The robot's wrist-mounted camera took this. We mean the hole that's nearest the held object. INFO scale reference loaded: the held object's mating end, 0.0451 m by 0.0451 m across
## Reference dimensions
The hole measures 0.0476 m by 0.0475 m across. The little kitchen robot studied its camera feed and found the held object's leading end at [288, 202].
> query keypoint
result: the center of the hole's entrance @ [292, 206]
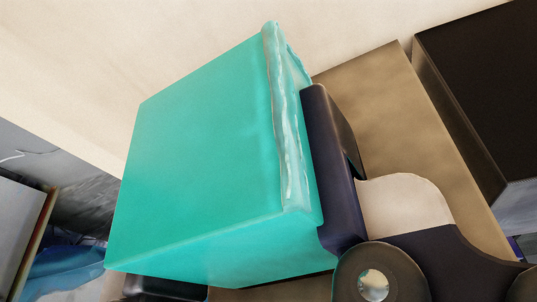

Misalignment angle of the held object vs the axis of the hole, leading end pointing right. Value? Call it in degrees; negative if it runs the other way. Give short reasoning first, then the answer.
Leading end at [288, 202]
30 mm back along its center line: [233, 163]
If it were straight, that would be at [237, 162]
The difference has a component of 4.7 px left
At about 3.53 px/mm, that's 4.7 / 3.53 = 1.3 mm
Its tail end leans asin(1.3 / 30) = 2° that way, so its leading end points right
So: 2
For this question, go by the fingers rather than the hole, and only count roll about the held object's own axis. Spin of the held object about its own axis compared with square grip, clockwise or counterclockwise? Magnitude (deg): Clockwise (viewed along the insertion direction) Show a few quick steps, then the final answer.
Across its leading end, its midline runs from [232, 220] to [355, 180]
Square in the fingers, that would run from [232, 219] to [355, 181]
So it's rolled about 1° counterclockwise
So: 1° counterclockwise
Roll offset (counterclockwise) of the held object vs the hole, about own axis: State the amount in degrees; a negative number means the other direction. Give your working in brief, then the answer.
Across its leading end, its midline runs from [232, 220] to [355, 180]
Matched to the hole, that would run from [232, 219] to [355, 181]
So it's rolled about 0°
So: 0
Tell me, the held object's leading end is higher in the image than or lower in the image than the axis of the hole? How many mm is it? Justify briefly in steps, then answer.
Leading end at [288, 202], hole at [292, 206]
Gap along the axis ≈ 8.9 mm
Pushed straight in, it lands at [299, 210]
Its miss has a component of 4.8 px down in the image
Scale that way ≈ 2.73 px/mm
Offset = 4.8 / 2.73 = 1.8 mm
So: 1.8 mm lower
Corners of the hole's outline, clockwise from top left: [235, 169], [342, 131], [380, 264], [237, 290]
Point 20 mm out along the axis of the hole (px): [266, 186]
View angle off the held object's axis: 33°
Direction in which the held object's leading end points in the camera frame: [0.51, 0.45, 0.74]
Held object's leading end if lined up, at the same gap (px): [282, 198]
